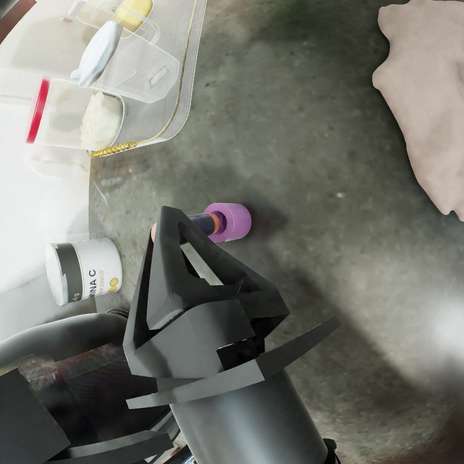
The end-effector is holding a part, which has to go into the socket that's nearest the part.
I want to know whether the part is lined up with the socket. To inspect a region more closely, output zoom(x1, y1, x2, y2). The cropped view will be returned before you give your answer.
zoom(150, 160, 250, 260)
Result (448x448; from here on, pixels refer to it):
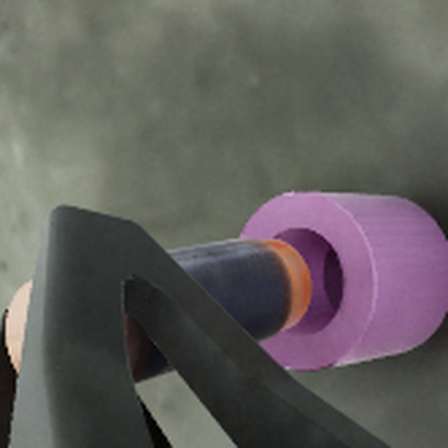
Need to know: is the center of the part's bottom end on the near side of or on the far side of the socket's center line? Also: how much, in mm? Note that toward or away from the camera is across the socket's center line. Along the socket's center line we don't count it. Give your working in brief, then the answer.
Leading end at (272, 284), socket at (298, 282)
Gap along the axis ≈ 7.7 mm
Pushed straight in, it lands at (297, 282)
Its miss has a component of 0.7 px to the far side
Scale that way ≈ 4.42 px/mm
Offset = 0.7 / 4.42 = 0.2 mm
So: 0.2 mm to the far side
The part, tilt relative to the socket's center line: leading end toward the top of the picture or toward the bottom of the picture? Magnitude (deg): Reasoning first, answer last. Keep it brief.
Leading end at (272, 284)
30 mm back along its center line: (170, 309)
If it were straight, that would be at (155, 294)
The difference has a component of 16.1 px toward the bottom of the picture
At about 6.56 px/mm, that's 16.1 / 6.56 = 2.5 mm
Its back end leans asin(2.5 / 30) = 5° that way, so its leading end points toward the top of the picture
So: 5 degrees up
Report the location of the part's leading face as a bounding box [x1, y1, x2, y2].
[234, 238, 312, 330]
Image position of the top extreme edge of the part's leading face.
(266, 238)
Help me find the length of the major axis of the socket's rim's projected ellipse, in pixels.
109
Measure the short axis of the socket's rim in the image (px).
87
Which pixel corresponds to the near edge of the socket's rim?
(343, 278)
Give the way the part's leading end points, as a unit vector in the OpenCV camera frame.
[0.44, -0.16, 0.88]
